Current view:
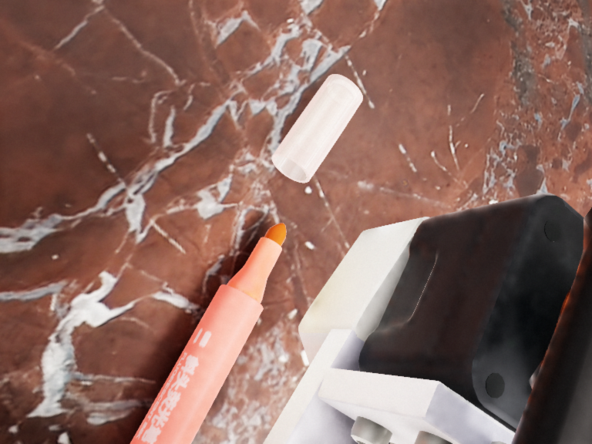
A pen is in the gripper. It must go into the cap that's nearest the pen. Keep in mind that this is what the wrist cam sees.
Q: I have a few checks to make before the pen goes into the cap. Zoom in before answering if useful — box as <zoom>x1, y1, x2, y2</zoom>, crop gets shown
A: <zoom>220, 120, 410, 310</zoom>
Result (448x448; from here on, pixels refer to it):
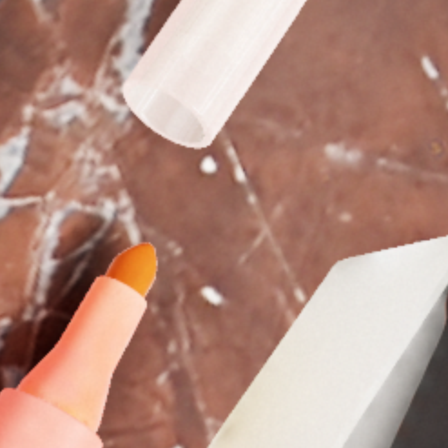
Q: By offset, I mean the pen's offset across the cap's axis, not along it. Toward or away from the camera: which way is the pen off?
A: Away from the camera
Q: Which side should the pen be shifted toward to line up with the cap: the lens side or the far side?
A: the lens side
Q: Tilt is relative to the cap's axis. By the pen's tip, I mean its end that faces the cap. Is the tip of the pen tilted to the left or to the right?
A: The tip is tilted to the left.
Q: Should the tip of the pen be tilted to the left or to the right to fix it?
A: The tip should be tilted to the right.
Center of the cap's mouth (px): (166, 114)
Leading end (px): (146, 247)
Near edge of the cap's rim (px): (175, 99)
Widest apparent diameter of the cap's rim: 83 px
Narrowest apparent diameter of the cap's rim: 34 px
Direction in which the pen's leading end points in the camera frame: [0.45, -0.83, 0.33]
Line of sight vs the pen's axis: 72°
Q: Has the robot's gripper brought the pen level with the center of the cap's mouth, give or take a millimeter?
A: No
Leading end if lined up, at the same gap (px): (101, 211)
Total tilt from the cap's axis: 4°
